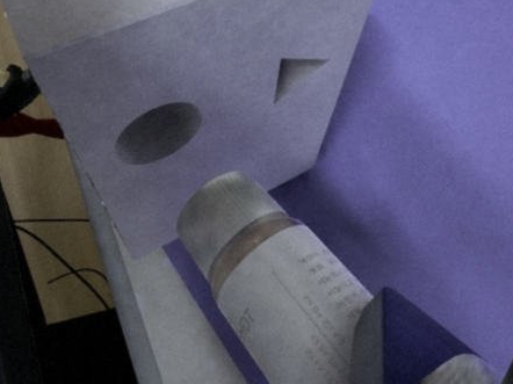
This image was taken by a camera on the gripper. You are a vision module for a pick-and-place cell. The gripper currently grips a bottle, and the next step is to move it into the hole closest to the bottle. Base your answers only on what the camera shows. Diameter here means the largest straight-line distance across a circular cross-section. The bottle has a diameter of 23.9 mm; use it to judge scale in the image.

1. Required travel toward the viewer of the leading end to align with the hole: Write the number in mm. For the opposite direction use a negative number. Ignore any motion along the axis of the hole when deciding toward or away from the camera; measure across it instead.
-13.5
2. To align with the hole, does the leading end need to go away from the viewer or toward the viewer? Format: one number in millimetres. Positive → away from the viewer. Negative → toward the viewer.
13.5
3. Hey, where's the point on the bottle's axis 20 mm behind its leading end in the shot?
[270, 273]
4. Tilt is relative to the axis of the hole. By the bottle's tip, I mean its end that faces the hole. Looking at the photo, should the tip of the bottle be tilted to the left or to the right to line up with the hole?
To the right.
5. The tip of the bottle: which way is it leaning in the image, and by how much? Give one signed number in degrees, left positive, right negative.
8°
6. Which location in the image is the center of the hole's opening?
[160, 135]
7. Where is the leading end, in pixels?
[215, 205]
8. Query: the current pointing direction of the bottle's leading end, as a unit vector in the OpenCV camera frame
[-0.58, -0.56, 0.59]
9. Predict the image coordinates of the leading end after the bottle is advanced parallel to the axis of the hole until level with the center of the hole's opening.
[158, 105]
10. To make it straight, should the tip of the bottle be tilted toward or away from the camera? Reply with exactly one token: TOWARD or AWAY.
TOWARD
